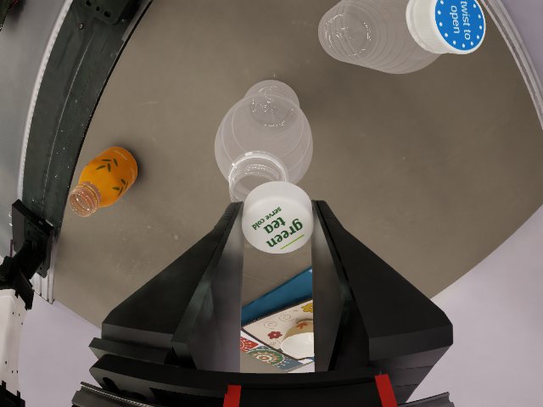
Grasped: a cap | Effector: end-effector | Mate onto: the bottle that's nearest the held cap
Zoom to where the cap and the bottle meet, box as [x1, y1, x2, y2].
[200, 110, 360, 270]
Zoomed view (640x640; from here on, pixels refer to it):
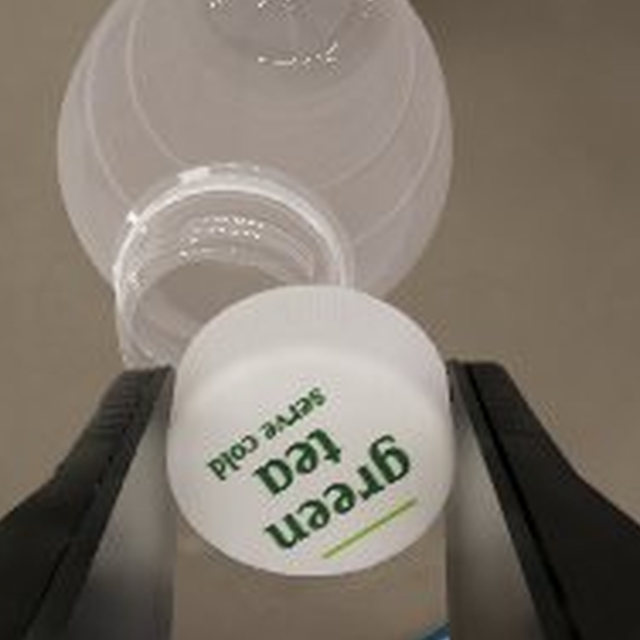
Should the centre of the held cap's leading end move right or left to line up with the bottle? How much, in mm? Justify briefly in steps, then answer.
Leading end at [311, 405], bottle at [221, 341]
Gap along the axis ≈ 10.9 mm
Pushed straight on, it lands at [312, 353]
Its miss has a component of 92.3 px right
Scale that way ≈ 8.45 px/mm
Offset = 92.3 / 8.45 = 10.9 mm
So: Left, 10.9 mm
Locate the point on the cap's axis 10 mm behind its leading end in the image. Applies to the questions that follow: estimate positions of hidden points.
[311, 461]
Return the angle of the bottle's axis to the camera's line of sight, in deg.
31 degrees
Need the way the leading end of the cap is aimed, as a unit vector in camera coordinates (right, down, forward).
[0.02, -0.55, 0.84]
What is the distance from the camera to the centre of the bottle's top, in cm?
12.8 cm
